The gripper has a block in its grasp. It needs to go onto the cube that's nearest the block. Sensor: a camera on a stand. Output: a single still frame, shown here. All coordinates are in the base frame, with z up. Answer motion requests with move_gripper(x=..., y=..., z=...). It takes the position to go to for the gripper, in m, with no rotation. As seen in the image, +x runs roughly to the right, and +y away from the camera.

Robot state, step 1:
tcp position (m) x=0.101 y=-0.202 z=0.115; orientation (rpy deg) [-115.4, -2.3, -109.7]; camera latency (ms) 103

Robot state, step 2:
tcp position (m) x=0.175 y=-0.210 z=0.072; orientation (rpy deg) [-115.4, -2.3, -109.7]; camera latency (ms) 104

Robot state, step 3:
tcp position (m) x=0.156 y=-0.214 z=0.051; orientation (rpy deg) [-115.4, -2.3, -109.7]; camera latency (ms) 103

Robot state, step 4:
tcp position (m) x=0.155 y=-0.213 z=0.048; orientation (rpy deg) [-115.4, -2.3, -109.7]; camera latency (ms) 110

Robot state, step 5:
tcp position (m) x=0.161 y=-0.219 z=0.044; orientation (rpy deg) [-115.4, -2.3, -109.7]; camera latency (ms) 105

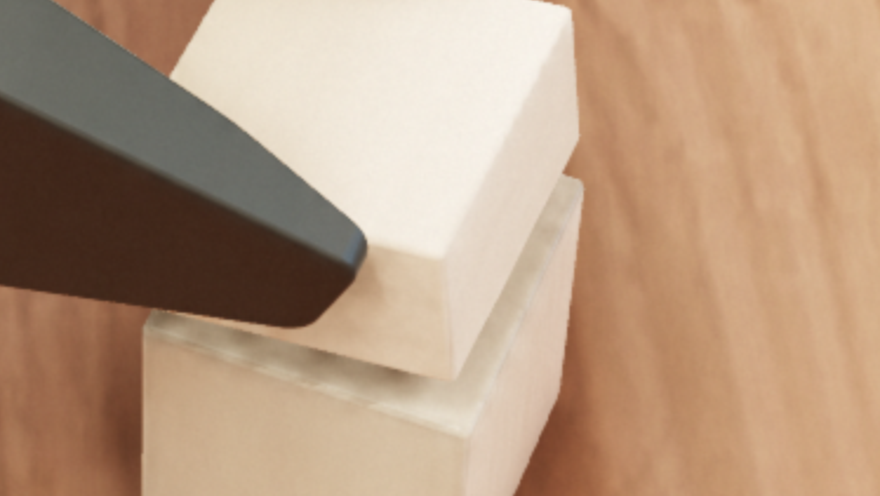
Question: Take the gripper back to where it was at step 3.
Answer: move_gripper(x=0.156, y=-0.214, z=0.051)
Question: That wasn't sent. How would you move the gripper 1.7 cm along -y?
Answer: move_gripper(x=0.161, y=-0.236, z=0.044)
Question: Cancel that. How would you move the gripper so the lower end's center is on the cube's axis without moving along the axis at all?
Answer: move_gripper(x=0.162, y=-0.219, z=0.044)
